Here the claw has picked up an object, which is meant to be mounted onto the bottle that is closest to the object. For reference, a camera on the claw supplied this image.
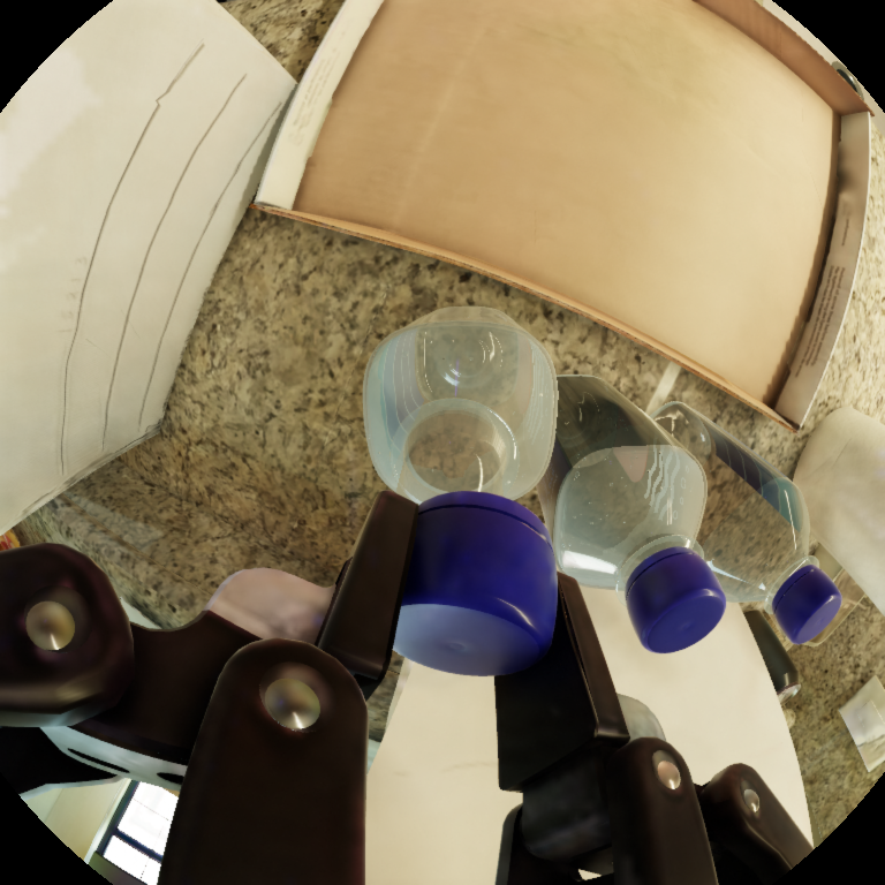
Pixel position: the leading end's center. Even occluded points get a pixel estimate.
(476, 544)
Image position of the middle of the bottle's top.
(449, 499)
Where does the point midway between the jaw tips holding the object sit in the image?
(461, 570)
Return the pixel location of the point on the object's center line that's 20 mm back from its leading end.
(458, 637)
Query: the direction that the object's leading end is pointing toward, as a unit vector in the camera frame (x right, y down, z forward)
[0.20, -0.56, 0.80]
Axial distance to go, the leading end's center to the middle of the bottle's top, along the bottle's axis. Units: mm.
11 mm
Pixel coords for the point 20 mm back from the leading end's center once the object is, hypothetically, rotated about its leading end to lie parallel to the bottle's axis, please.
(475, 624)
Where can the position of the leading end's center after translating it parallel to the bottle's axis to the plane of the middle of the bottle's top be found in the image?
(477, 513)
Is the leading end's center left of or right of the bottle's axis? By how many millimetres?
Right, 6 mm
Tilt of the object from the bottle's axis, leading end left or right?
Right
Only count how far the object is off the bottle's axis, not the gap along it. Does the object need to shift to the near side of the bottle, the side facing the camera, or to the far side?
near
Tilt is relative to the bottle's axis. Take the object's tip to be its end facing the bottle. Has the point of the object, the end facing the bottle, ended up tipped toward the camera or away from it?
Toward the camera
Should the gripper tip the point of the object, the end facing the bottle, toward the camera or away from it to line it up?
Away from it
